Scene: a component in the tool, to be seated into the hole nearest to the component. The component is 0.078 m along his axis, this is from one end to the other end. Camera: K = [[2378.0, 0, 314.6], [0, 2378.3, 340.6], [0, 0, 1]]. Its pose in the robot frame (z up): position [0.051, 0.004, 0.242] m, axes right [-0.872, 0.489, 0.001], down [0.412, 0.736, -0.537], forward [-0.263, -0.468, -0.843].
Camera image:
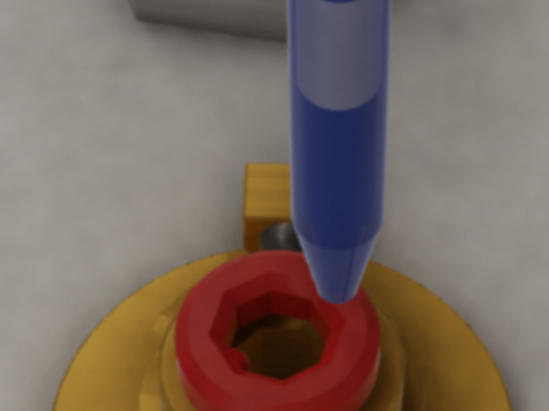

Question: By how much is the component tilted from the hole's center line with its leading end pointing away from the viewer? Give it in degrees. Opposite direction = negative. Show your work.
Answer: If it were straight, the component would be seen about 34° from end-on
It's seen about 35° from end-on
Its tail end leans 35 - 34 = 1° away from the viewer, so its leading end points toward the viewer
So: -1
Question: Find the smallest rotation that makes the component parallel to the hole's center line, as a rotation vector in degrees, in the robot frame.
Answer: [-1, 1, 0]
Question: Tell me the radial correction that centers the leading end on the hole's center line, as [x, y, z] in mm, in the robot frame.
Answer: [5.3, -1.2, 0.0]
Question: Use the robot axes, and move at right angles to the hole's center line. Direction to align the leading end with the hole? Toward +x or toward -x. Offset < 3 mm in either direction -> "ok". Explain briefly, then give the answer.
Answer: Move to the right ≈ -5.2 mm, along [-0.87, 0.48, 0.00]
Move away from the viewer ≈ -1.5 mm, along [-0.48, -0.87, 0.00]
x: -5.2 × -0.87 + -1.5 × -0.48 = 5.2 mm
So: +x
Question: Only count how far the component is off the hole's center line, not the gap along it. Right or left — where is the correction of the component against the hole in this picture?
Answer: Left
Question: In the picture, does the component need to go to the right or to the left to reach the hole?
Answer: It needs to go to the left.
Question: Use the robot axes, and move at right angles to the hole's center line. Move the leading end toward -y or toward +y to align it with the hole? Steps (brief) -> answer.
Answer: Move to the right ≈ -5.2 mm, along [-0.87, 0.48, 0.00]
Move away from the viewer ≈ -1.5 mm, along [-0.48, -0.87, 0.00]
y: -5.2 × 0.48 + -1.5 × -0.87 = -1.2 mm
So: -y
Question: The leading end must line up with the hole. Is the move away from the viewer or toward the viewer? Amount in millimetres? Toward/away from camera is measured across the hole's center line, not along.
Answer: Toward, 1.5 mm
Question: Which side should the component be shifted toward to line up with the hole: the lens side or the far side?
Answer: the lens side
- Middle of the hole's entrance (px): (277, 327)
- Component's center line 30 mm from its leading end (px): (338, 59)
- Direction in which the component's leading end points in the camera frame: [0.00, 0.56, 0.83]
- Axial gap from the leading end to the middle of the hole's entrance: 3.8 mm
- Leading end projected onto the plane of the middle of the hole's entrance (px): (336, 313)
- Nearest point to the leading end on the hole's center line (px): (276, 303)
